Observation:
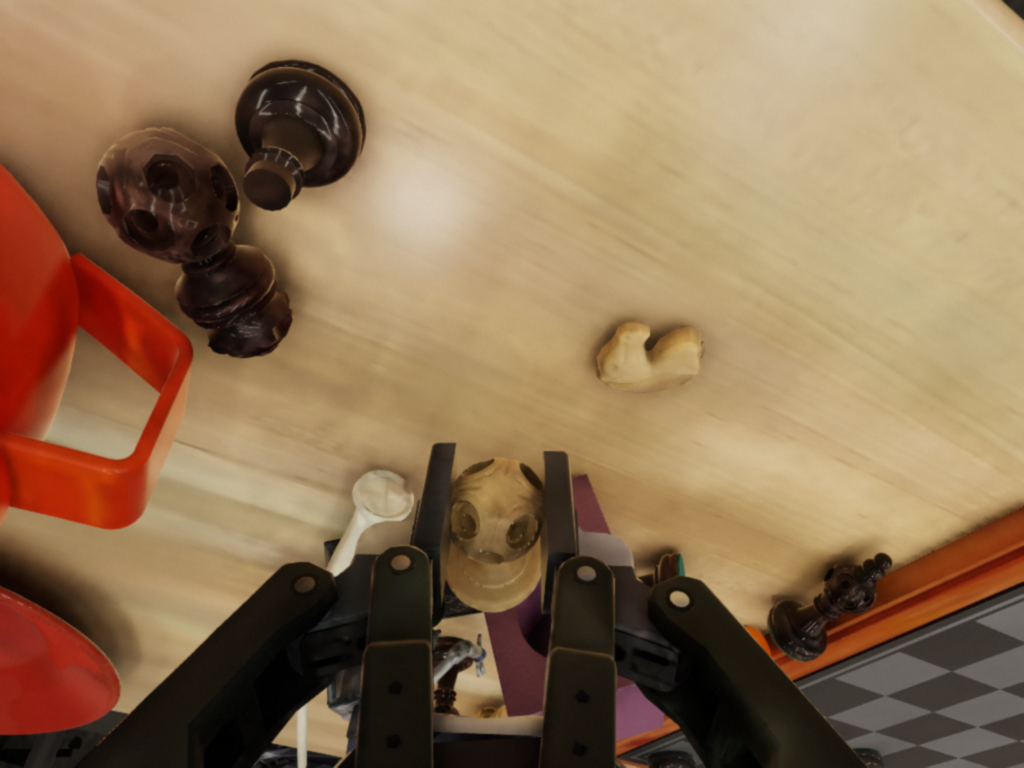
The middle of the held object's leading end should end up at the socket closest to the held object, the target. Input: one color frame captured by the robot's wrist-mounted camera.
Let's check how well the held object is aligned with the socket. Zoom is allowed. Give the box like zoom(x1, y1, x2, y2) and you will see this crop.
zoom(310, 260, 710, 660)
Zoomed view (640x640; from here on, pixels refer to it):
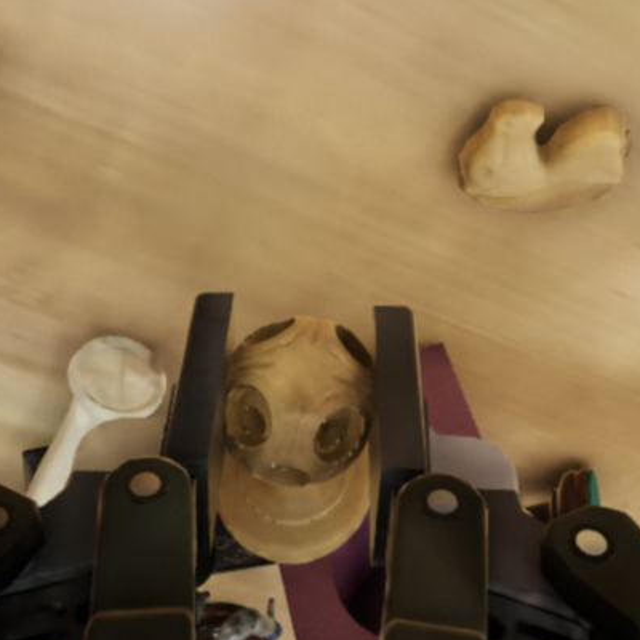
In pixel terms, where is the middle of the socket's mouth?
(411, 563)
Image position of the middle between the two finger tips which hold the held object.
(301, 342)
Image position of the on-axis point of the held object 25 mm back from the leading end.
(298, 440)
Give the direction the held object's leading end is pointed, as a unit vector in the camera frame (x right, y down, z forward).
[-0.05, 0.52, 0.85]
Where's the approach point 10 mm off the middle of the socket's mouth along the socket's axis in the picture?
(409, 540)
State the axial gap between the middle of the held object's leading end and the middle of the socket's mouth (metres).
0.0361
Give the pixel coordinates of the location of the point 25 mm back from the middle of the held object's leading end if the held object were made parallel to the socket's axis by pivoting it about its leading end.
(276, 411)
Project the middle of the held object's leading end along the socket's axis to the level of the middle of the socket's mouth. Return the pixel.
(316, 571)
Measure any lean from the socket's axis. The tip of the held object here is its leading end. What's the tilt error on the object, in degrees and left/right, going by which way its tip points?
7° left
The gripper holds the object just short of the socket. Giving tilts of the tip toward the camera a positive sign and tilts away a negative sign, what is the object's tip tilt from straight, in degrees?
-14°
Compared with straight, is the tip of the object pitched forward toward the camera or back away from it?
The tip is pitched back away from the camera.
